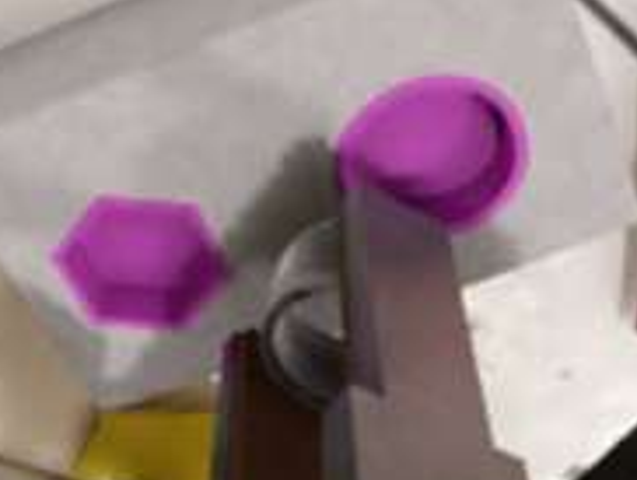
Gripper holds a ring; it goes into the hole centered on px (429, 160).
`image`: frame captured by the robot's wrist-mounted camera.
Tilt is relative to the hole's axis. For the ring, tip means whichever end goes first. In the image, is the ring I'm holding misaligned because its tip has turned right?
Yes

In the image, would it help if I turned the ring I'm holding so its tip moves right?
No

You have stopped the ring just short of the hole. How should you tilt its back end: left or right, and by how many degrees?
Right, 11°

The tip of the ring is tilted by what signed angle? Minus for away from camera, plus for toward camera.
-6°

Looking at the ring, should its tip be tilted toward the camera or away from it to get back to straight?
toward

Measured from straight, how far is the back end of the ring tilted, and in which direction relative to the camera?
6°, toward the camera

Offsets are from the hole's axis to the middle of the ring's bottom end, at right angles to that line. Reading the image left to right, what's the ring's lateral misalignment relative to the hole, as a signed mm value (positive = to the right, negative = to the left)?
-15.3 mm

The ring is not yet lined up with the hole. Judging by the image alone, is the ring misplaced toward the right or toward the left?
Toward the left

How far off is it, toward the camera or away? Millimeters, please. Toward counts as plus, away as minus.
-11.2 mm

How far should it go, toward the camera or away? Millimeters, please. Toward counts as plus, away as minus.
+11.2 mm

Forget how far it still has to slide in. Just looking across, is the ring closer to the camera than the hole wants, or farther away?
farther away
